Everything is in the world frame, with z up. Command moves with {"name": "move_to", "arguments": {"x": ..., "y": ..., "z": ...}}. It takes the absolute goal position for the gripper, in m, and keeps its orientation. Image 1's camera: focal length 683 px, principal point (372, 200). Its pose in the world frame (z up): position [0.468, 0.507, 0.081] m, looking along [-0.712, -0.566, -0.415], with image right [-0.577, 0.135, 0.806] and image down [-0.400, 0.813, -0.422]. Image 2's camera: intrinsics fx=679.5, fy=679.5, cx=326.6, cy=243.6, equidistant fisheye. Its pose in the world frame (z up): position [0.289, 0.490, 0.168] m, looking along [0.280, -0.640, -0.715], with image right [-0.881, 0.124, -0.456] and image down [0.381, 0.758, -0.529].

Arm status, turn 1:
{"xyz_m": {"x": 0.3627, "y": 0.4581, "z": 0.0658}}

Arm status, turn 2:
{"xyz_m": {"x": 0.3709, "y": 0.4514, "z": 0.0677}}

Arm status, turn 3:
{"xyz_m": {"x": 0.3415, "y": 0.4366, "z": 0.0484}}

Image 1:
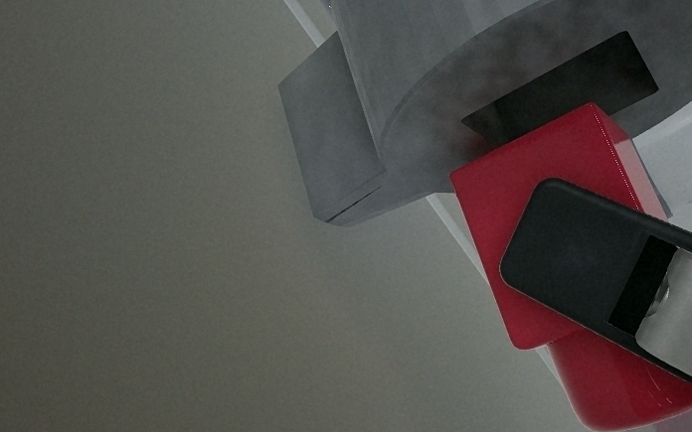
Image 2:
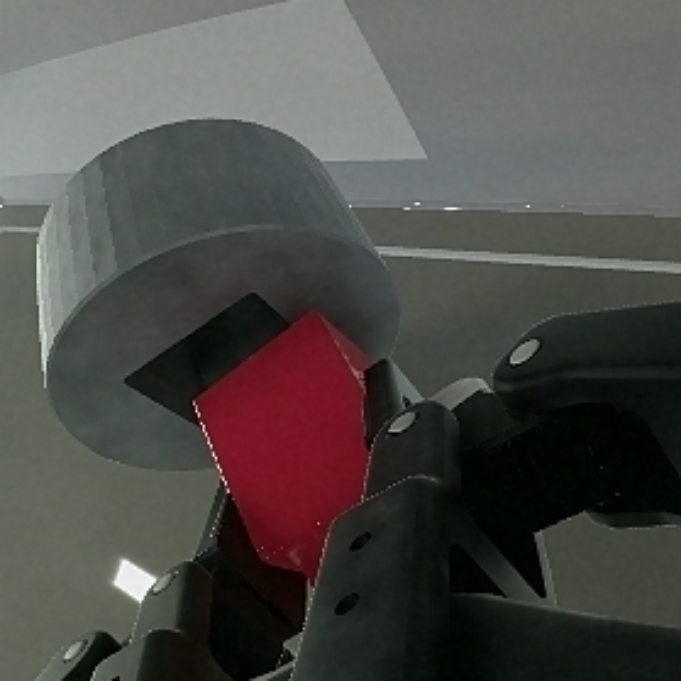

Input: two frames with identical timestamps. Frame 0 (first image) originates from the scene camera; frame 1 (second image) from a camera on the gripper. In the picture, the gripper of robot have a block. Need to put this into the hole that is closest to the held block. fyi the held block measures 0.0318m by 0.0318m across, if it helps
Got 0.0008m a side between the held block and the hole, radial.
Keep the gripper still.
{"name": "move_to", "arguments": {"x": 0.3415, "y": 0.4366, "z": 0.0484}}
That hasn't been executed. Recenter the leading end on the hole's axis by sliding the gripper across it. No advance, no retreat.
{"name": "move_to", "arguments": {"x": 0.3491, "y": 0.4386, "z": 0.0579}}
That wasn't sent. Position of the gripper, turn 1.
{"x": 0.3627, "y": 0.4581, "z": 0.0658}
